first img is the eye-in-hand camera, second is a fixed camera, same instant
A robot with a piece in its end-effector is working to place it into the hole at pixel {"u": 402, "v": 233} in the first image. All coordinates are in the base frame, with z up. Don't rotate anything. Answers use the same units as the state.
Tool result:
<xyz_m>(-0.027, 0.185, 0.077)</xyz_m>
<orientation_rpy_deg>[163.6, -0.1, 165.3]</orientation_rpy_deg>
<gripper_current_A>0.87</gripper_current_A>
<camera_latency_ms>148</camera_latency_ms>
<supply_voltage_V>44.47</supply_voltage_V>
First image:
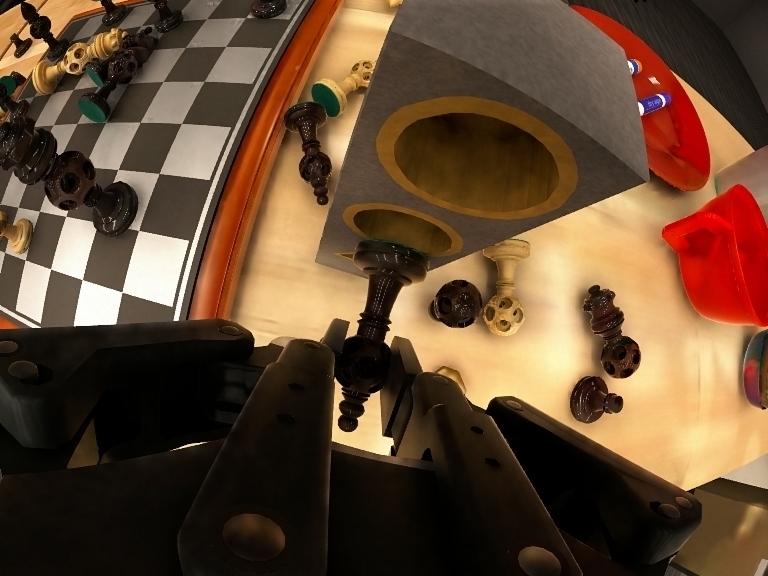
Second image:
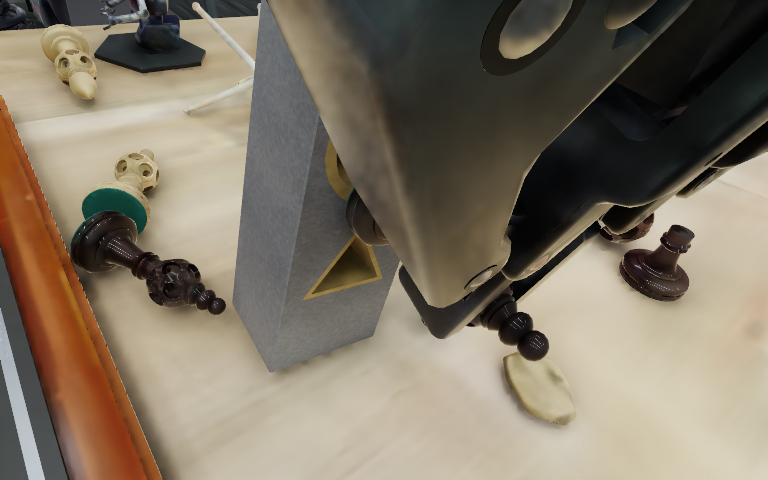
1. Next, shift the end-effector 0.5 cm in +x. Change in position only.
(0.005, 0.000, 0.000)
